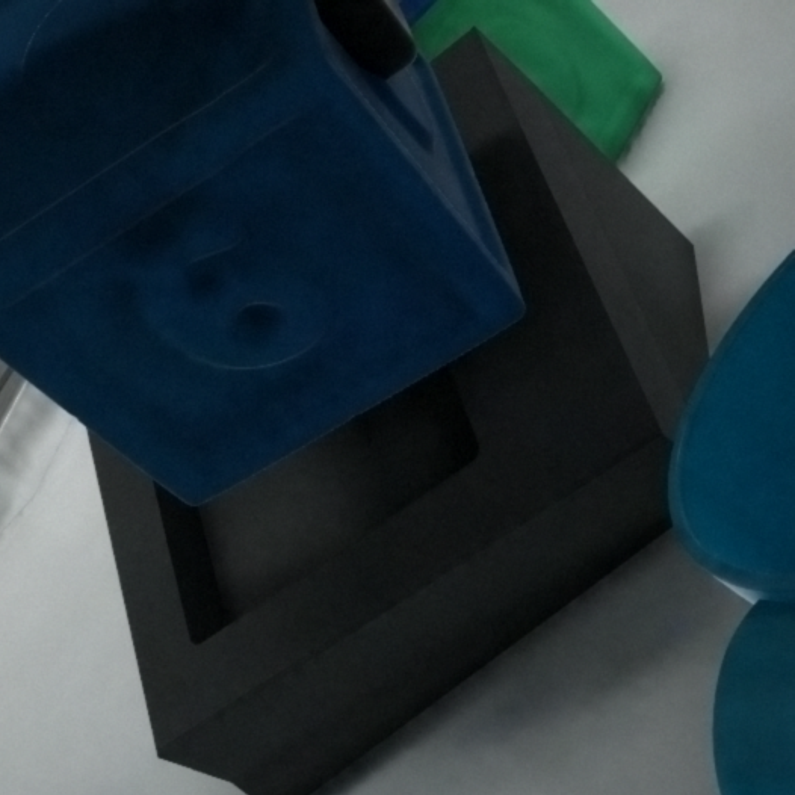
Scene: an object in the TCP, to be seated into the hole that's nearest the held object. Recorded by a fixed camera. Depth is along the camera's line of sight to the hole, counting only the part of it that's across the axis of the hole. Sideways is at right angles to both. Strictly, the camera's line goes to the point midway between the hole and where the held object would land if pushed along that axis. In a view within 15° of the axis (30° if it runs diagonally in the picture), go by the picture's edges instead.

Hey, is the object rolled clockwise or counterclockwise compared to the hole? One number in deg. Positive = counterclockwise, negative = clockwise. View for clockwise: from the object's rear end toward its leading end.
0
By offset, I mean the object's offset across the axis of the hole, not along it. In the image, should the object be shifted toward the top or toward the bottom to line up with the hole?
Toward the bottom
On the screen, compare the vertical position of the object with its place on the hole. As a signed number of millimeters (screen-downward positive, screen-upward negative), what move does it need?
+18.9 mm
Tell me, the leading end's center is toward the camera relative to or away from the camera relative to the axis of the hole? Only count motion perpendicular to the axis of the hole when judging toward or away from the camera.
Toward
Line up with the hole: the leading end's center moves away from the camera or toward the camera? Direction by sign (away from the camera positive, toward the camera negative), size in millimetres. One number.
10.5
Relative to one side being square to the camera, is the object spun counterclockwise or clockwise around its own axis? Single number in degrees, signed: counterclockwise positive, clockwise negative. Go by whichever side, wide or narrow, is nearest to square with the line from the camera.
-19
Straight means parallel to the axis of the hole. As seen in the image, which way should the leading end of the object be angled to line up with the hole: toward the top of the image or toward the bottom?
top
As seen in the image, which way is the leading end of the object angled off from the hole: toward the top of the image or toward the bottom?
bottom
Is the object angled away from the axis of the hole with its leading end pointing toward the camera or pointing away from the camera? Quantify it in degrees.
0°
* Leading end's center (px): (317, 282)
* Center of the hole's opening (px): (288, 413)
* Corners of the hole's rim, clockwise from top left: (127, 378), (380, 185), (483, 455), (192, 649)
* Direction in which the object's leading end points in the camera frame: [0.52, 0.45, 0.72]
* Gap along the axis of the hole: 19.2 mm
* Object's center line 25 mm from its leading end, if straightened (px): (204, 203)
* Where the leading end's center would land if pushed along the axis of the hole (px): (394, 336)
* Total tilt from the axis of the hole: 8°
